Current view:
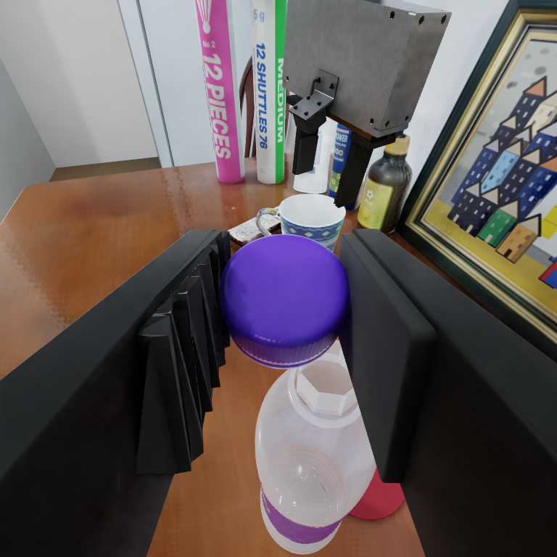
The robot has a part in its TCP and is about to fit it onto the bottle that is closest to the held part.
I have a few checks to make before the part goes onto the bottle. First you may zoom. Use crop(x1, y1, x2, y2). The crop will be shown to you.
crop(160, 260, 410, 510)
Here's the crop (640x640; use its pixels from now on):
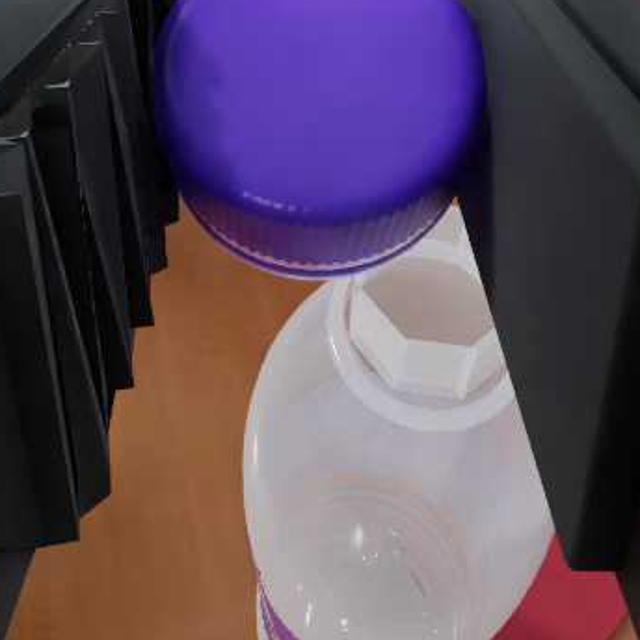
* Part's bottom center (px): [316, 139]
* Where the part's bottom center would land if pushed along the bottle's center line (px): [313, 302]
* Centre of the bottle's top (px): [439, 272]
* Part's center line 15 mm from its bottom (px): [319, 64]
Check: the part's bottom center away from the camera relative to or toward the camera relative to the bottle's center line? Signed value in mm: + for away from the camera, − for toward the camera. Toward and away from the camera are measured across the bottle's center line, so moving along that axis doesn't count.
-7.8
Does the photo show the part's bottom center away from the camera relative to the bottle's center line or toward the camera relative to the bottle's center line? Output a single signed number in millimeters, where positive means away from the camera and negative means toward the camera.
-7.8
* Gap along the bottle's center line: 33.4 mm
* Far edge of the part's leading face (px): [340, 25]
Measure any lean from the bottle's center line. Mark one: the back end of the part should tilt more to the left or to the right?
left
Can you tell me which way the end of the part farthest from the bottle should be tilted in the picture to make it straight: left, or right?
Left
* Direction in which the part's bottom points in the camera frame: [0.00, 0.55, 0.84]
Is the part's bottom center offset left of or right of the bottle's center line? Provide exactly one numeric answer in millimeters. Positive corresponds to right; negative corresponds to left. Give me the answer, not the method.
-16.4
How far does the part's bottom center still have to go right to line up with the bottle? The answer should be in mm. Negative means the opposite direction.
16.4
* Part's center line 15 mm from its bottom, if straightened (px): [319, 32]
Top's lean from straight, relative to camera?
14° toward the camera.
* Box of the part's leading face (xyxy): [174, 23, 460, 282]
